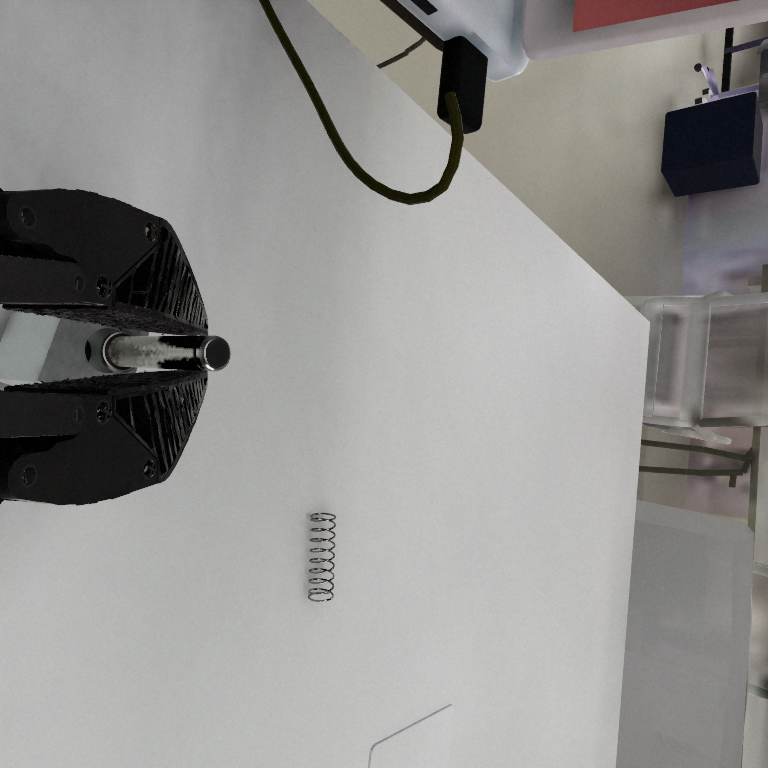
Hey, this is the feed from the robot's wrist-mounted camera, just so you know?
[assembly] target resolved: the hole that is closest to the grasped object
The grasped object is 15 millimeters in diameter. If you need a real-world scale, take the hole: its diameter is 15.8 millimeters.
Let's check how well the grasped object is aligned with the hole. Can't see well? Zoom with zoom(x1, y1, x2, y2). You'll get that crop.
zoom(60, 260, 220, 420)
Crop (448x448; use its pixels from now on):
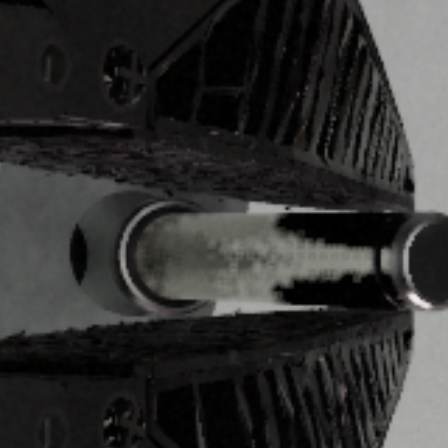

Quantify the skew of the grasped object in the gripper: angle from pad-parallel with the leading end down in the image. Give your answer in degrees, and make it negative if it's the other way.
0

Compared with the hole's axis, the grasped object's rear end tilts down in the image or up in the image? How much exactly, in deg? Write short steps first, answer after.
Leading end at (166, 256)
50 mm back along its center line: (399, 261)
If it were straight, that would be at (395, 255)
The difference has a component of 6.2 px down in the image
At about 9.25 px/mm, that's 6.2 / 9.25 = 0.7 mm
Its rear end leans asin(0.7 / 50) = 1° that way, so its leading end points up in the image
=> Down, 1 deg

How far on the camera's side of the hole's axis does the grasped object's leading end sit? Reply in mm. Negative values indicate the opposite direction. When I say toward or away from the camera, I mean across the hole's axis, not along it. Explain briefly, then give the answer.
Leading end at (166, 256), hole at (134, 253)
Gap along the axis ≈ 0.9 mm
Pushed straight in, it lands at (163, 256)
Its miss has a component of 28.9 px away from the camera
Scale that way ≈ 7.8 px/mm
Offset = 28.9 / 7.8 = 3.7 mm
=> -3.7

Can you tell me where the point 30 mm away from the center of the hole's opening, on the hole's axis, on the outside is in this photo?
(260, 252)

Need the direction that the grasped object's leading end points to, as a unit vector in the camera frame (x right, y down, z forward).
[-0.79, -0.05, 0.62]
